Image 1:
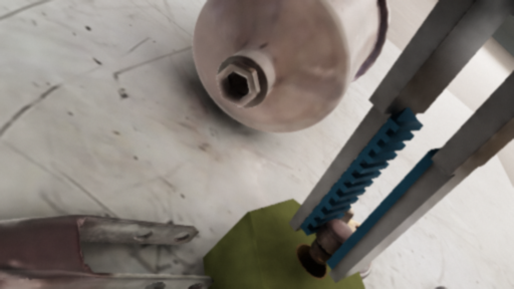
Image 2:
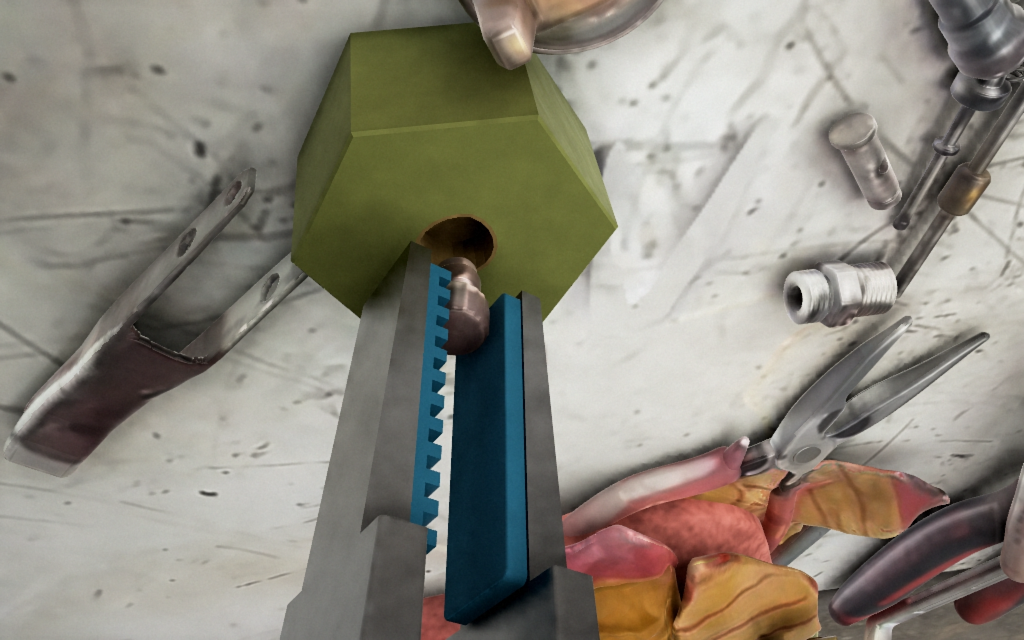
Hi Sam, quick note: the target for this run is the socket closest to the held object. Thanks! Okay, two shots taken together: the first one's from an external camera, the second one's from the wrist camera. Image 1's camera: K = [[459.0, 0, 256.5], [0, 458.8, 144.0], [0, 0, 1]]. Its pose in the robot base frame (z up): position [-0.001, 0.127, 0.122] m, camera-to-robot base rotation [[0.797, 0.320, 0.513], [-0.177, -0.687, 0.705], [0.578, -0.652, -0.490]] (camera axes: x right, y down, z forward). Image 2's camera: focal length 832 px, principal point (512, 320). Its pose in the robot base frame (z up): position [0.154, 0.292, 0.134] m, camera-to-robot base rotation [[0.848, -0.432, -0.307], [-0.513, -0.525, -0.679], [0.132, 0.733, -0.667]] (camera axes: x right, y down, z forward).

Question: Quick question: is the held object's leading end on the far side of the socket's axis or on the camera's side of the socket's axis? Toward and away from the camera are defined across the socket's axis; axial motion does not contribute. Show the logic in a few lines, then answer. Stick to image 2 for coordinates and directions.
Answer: Image 2: leading end at (456, 271), socket at (457, 246)
Image 1: leading end at (318, 255), socket at (312, 260)
Let g be the gap along the axis, d the offset away from image 2's camera, and s the offset to the right in image 2
s ≈ -0.7 mm
In image 2 it looks 4.2 mm out along the axis: 0.68 g + 0.74 d = 4.2
In image 1 it looks 2.6 mm out along the axis: 0.83 g - 0.51 d + 0.24 s = 2.6
Solving: g = 4.4 mm, d = 1.7 mm
Answer: far side
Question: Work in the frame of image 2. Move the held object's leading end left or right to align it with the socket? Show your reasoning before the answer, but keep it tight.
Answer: Leading end at (456, 271), socket at (457, 246)
Gap along the axis ≈ 4.4 mm
Pushed straight in, it lands at (454, 253)
Its miss has a component of 4.0 px left
Scale that way ≈ 5.87 px/mm
Offset = 4.0 / 5.87 = 0.7 mm
Answer: right
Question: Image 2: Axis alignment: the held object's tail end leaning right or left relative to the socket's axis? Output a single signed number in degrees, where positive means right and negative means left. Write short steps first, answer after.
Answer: Leading end at (456, 271)
10 mm back along its center line: (454, 315)
If it were straight, that would be at (461, 315)
The difference has a component of 7.5 px left
At about 6.27 px/mm, that's 7.5 / 6.27 = 1.2 mm
Its tail end leans asin(1.2 / 10) = 7° that way, so its leading end points right
Answer: -7
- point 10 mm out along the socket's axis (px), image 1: (331, 244)
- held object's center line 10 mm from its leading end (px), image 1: (335, 237)
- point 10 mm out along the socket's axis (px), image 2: (462, 287)
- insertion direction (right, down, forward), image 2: [-0.13, -0.73, 0.67]
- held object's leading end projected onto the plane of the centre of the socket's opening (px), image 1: (310, 262)
